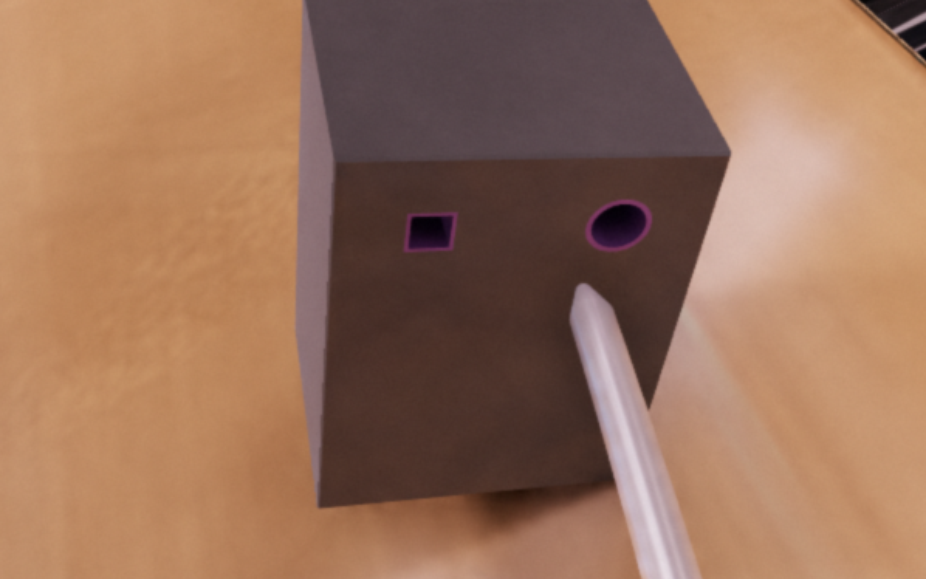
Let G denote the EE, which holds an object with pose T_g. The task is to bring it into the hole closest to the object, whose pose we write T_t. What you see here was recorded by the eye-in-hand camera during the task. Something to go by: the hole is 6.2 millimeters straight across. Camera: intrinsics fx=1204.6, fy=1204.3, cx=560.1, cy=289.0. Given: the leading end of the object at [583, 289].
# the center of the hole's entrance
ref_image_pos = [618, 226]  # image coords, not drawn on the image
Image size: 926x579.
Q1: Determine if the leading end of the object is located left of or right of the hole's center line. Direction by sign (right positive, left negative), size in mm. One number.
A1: -6

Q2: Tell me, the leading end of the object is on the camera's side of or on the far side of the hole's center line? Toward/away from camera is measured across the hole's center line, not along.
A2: camera's side

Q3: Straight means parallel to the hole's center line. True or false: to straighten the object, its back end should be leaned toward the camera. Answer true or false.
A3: false

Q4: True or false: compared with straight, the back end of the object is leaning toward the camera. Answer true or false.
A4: true

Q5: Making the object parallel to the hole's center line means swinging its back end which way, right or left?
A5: right

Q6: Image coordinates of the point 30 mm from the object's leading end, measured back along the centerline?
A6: [652, 512]

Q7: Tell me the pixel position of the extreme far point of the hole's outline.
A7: [625, 245]

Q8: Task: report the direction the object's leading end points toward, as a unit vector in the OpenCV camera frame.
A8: [-0.17, -0.60, 0.78]

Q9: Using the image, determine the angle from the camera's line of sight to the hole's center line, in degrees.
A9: 44.6°

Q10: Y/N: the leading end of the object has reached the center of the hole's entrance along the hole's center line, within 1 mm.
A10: no

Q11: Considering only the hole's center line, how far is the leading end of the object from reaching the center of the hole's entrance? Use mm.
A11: 11 mm

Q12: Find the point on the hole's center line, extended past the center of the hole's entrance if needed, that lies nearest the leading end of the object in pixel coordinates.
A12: [647, 294]

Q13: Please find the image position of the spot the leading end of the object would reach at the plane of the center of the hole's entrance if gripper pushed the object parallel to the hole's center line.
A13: [557, 220]
